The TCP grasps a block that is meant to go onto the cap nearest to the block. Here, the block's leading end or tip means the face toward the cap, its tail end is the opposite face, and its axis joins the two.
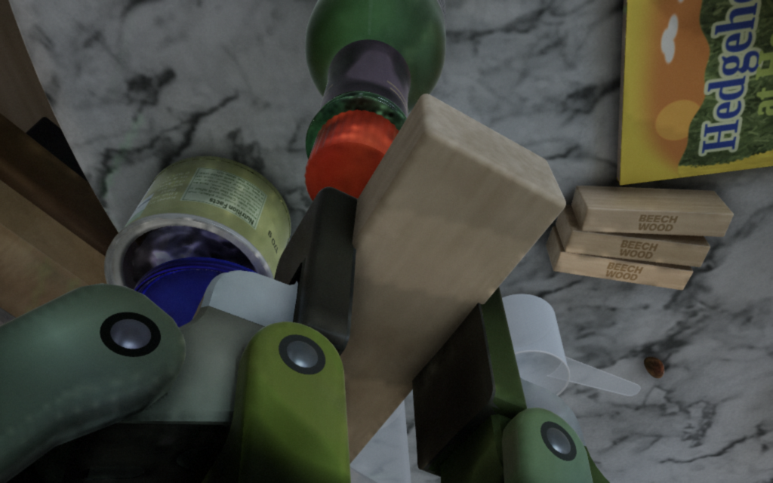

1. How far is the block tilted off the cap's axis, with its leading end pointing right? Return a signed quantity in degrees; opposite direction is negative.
-2

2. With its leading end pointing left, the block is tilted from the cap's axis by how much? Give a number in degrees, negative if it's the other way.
2

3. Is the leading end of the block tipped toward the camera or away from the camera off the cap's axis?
Away

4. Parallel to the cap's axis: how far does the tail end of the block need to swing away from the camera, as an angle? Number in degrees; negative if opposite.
2

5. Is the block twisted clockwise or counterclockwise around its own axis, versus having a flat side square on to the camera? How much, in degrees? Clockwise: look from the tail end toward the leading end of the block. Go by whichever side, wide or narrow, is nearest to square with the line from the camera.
Clockwise, 28°

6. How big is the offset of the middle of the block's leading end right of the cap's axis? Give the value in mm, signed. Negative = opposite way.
7.5

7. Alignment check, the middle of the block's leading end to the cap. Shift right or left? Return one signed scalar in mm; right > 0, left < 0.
-7.5

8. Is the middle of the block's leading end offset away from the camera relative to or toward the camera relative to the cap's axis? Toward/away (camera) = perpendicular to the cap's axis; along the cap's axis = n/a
Away
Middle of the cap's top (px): [353, 184]
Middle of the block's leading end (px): [378, 281]
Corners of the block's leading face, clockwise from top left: [422, 89], [549, 158], [348, 415], [245, 378]
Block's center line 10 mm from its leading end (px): [378, 315]
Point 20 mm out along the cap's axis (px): [346, 236]
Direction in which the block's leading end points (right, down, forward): [0.00, -0.57, 0.82]
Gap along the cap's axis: 30.7 mm
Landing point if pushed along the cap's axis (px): [385, 196]
